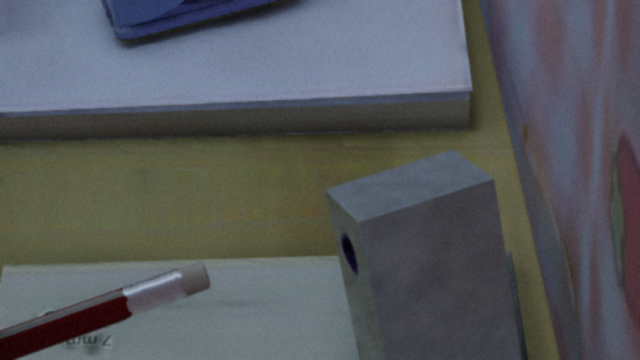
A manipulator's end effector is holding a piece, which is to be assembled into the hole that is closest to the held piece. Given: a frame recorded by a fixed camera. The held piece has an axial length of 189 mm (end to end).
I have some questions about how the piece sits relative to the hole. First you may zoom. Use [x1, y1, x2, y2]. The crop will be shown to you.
[50, 10, 400, 360]
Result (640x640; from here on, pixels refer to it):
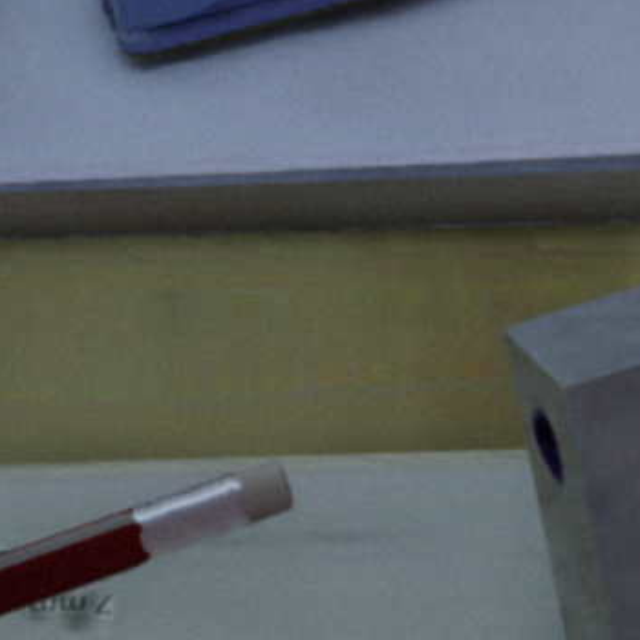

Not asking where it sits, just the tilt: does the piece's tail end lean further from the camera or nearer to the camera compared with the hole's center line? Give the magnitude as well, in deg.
0.5 deg further

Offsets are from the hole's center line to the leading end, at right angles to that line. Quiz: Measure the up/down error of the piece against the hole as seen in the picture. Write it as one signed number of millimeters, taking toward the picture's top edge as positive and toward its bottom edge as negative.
+6 mm

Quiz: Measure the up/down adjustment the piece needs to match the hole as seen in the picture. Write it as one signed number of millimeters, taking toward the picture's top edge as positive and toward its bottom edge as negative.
-6 mm

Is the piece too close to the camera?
Yes.

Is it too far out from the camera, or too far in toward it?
Too far in toward the camera, 7 mm.

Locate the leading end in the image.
(285, 481)

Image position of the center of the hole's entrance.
(547, 444)

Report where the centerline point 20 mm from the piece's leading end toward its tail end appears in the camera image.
(130, 536)

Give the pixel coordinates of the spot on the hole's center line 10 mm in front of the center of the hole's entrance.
(475, 468)

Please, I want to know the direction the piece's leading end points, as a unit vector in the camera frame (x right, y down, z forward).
[0.92, -0.32, 0.23]

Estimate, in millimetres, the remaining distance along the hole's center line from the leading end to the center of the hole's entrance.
35 mm

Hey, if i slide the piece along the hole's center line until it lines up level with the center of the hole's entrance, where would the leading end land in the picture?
(546, 397)
